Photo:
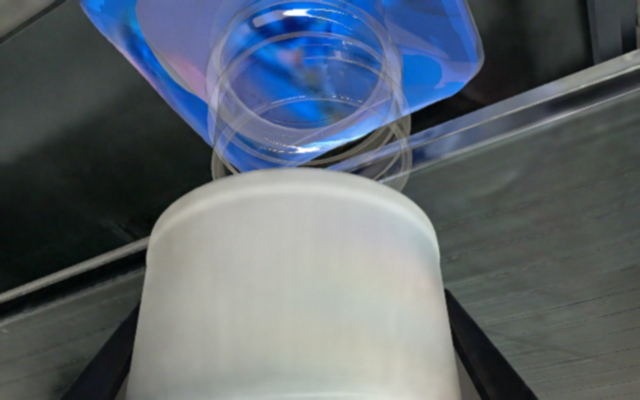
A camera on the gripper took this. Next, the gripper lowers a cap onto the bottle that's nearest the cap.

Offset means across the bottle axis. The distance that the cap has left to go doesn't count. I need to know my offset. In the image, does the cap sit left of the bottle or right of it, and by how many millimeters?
Left of it, 2.9 mm
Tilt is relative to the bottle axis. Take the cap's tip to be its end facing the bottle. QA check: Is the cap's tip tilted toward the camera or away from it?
The tip is tilted 4° toward the camera.
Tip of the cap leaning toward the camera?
Yes
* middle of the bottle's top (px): (312, 176)
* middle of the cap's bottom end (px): (295, 258)
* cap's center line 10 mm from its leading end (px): (295, 323)
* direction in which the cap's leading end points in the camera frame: [-0.03, -0.79, 0.61]
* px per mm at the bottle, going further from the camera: 4.2
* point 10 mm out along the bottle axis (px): (314, 222)
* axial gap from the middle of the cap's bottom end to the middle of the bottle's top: 16.6 mm
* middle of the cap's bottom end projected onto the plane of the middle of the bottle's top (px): (294, 177)
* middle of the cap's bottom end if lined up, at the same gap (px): (315, 257)
